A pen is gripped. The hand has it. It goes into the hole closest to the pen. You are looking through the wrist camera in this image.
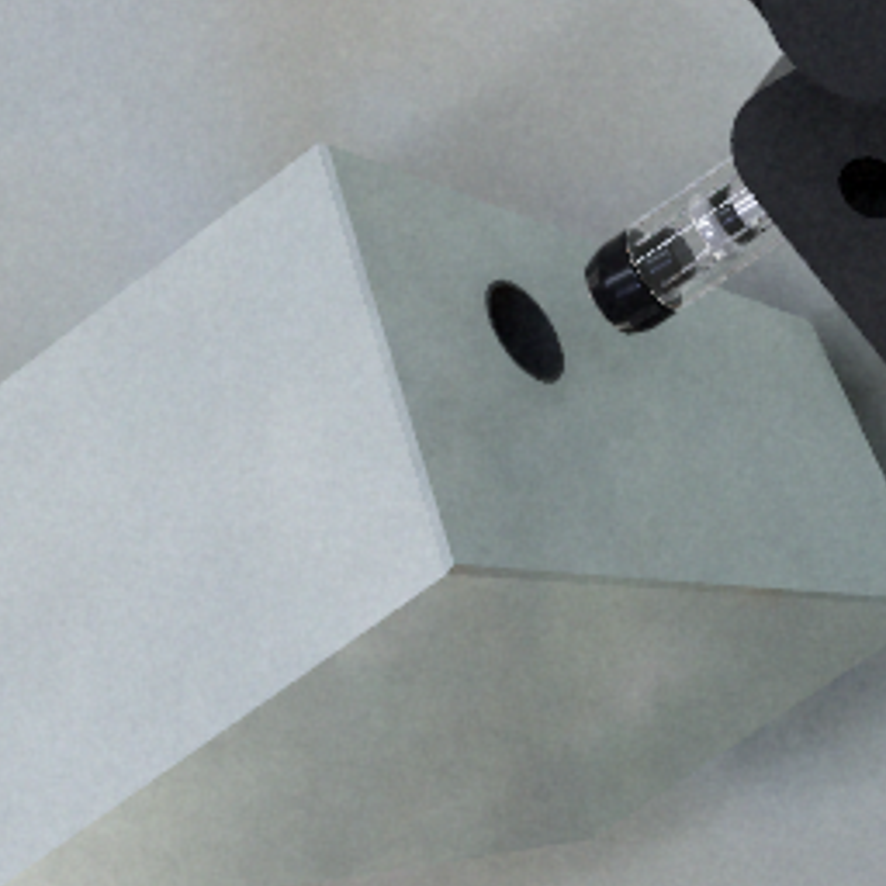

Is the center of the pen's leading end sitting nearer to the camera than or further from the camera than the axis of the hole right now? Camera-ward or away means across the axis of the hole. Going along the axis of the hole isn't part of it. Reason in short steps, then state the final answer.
Leading end at [608, 299], hole at [525, 330]
Gap along the axis ≈ 7.3 mm
Pushed straight in, it lands at [544, 345]
Its miss has a component of 8.0 px further from the camera
Scale that way ≈ 5.22 px/mm
Offset = 8.0 / 5.22 = 1.5 mm
Answer: Further
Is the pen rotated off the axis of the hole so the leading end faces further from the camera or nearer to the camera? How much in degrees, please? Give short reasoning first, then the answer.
Leading end at [608, 299]
10 mm back along its center line: [700, 237]
If it were straight, that would be at [697, 235]
The difference has a component of 1.0 px further from the camera
At about 3.96 px/mm, that's 1.0 / 3.96 = 0.3 mm
Its back end leans asin(0.3 / 10) = 2° that way, so its leading end points nearer to the camera
Answer: 2° nearer
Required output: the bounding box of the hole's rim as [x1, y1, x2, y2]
[489, 284, 560, 378]
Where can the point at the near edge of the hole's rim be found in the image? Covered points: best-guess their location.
[504, 345]
